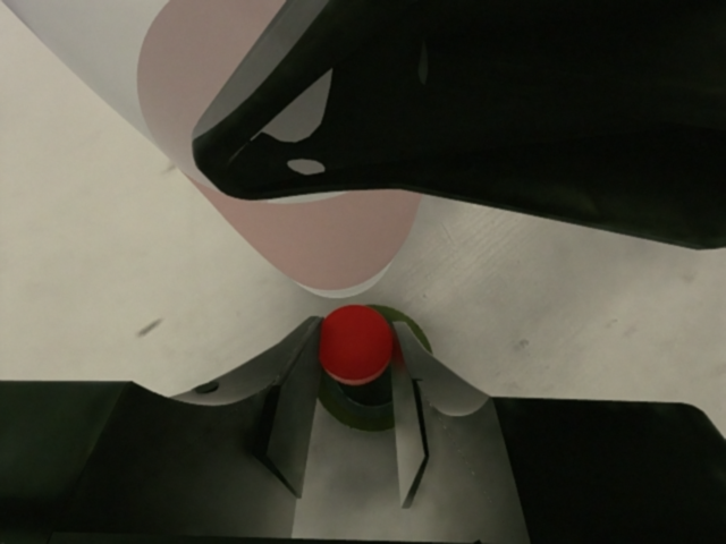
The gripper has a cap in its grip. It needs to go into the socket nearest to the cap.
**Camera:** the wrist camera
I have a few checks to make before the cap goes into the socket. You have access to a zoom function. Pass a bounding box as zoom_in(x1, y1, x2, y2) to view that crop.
zoom_in(220, 250, 450, 480)
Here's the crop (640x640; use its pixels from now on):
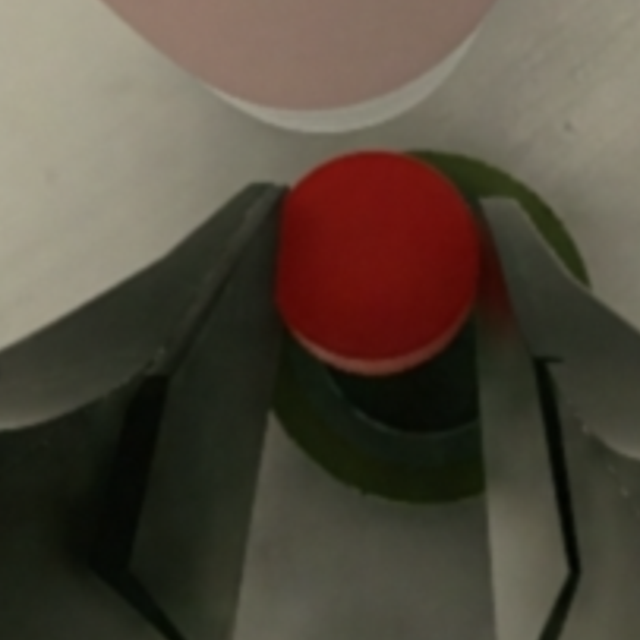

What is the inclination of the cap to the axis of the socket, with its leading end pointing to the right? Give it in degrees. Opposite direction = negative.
-0.5

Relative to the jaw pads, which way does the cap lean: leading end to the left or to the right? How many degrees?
0.2° right

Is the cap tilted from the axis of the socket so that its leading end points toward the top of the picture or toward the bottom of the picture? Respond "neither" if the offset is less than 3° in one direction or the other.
Down

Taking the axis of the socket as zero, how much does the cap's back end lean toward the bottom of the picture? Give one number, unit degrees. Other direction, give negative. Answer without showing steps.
-10.6

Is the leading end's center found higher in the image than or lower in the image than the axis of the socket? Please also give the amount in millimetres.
7.8 mm higher

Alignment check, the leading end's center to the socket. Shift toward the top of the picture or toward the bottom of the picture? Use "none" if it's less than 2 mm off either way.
Down
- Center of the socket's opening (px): (423, 320)
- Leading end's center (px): (375, 267)
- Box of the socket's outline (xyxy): [313, 209, 533, 437]
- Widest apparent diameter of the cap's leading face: 205 px
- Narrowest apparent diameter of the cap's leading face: 201 px
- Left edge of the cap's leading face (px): (273, 267)
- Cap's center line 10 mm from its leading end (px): (372, 251)
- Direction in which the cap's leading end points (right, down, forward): [0.02, 0.43, 0.90]
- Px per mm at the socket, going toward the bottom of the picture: 6.6

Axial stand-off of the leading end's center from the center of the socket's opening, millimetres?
Unclear when looking along the axis: probably 0 to 14 mm. A look from the side would help.
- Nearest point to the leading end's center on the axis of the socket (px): (422, 320)
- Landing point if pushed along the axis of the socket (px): (376, 269)
